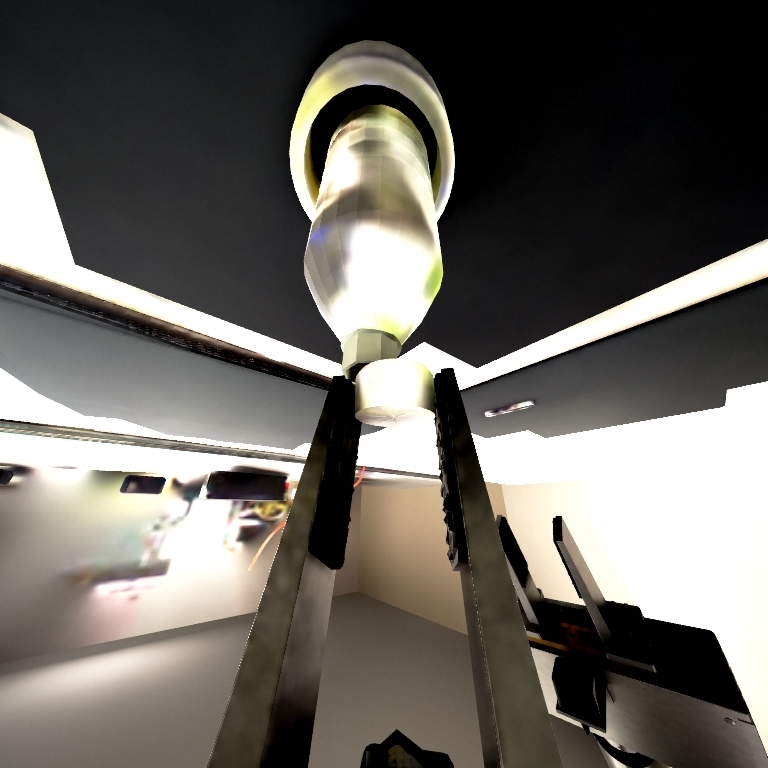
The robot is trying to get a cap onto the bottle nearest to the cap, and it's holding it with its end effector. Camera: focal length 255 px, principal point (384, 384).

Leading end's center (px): (394, 375)
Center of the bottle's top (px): (370, 375)
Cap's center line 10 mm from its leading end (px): (394, 400)
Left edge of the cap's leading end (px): (357, 374)
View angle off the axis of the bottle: 61°
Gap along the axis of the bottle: 0.34 cm
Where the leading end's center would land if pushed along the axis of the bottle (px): (394, 367)
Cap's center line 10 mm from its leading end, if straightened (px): (394, 399)
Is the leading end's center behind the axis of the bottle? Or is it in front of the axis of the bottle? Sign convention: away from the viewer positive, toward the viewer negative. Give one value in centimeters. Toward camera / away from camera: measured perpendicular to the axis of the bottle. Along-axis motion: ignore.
-0.64
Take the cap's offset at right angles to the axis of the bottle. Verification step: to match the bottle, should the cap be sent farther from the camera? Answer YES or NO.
YES
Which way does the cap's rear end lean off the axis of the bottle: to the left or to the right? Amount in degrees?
0°
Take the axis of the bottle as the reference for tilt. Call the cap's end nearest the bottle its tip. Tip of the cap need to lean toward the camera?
No
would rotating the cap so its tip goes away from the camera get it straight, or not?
yes
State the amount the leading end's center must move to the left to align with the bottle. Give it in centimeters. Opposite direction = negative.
0.94
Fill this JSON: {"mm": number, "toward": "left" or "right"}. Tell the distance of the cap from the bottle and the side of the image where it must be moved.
{"mm": 9.4, "toward": "left"}
